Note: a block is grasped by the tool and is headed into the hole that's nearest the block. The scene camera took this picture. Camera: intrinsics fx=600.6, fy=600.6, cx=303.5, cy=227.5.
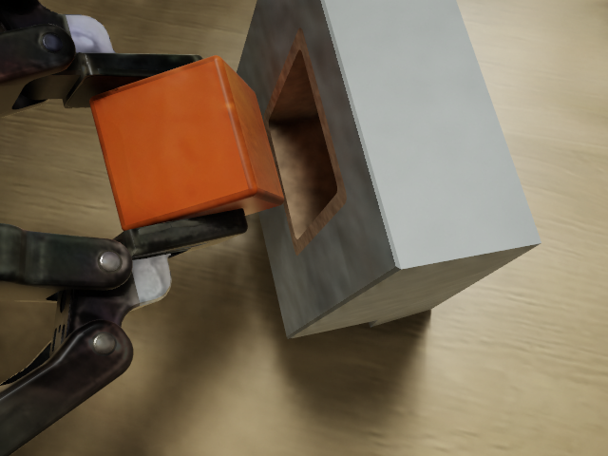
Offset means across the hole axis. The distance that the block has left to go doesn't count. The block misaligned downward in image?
No
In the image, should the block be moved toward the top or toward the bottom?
Bottom
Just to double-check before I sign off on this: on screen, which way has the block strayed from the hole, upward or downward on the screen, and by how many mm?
Upward, 5.8 mm
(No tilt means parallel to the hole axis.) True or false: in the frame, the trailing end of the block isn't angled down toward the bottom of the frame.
False
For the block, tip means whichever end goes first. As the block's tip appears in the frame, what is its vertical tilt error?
Tip tilted up
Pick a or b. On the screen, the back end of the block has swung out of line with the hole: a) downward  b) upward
a
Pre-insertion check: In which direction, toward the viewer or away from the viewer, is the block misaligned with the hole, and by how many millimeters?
Away from the viewer, 2.9 mm
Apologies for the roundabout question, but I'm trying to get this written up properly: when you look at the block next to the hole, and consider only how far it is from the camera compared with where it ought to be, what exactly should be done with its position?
Move it closer to the camera
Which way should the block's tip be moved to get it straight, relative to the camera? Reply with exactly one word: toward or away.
away
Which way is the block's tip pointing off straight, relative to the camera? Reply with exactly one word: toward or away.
toward
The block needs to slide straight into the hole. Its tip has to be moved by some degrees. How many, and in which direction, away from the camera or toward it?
26 degrees, away from the camera.
